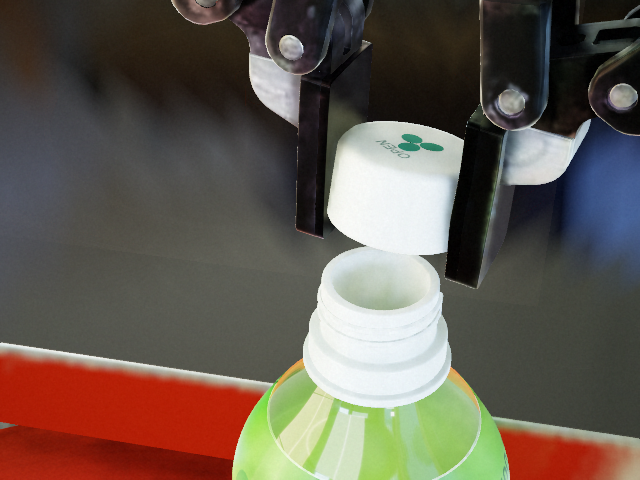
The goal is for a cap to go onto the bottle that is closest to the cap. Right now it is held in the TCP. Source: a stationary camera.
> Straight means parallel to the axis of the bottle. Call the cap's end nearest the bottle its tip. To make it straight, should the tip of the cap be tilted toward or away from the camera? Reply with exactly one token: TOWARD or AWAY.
AWAY
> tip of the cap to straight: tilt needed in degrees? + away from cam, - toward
+9°
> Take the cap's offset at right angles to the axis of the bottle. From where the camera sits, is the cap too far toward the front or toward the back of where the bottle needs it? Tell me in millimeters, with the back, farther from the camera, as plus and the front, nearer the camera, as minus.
+5.0 mm
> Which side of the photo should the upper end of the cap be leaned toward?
The left.
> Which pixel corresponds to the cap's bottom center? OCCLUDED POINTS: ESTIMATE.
(397, 223)
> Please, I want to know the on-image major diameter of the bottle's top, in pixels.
119 px
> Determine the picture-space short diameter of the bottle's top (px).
71 px
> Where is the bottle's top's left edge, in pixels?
(321, 275)
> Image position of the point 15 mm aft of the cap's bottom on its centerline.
(409, 157)
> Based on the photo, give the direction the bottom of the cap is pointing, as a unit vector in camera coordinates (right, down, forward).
[-0.14, 0.89, 0.44]
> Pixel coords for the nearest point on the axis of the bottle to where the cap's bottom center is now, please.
(383, 236)
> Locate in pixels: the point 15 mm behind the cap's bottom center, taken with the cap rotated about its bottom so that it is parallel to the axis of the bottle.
(401, 161)
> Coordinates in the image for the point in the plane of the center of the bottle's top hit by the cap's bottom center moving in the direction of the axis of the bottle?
(394, 265)
